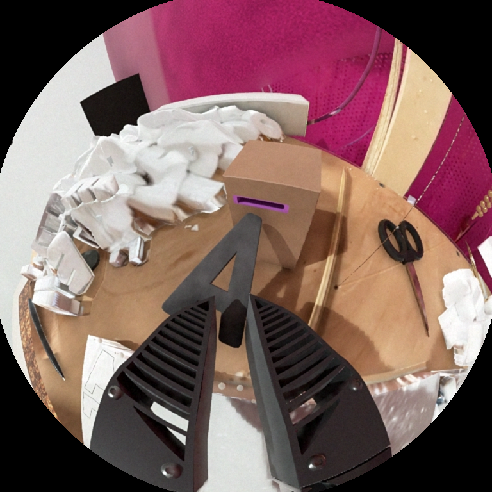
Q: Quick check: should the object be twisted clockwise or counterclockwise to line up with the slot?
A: counterclockwise
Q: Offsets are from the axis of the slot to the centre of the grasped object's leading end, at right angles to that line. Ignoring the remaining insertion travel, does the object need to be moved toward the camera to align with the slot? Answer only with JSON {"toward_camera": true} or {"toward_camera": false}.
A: {"toward_camera": true}
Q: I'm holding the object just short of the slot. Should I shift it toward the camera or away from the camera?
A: I should shift it toward the camera.
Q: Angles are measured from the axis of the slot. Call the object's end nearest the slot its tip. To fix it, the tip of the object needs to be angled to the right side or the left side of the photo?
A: It needs to be angled to the left side.
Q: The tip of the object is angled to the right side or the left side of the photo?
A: It is angled to the right side.
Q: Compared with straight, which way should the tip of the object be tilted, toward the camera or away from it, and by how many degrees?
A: Away from the camera, 14°
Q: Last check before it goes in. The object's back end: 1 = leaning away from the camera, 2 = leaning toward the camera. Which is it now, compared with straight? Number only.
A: 1
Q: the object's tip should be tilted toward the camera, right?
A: no
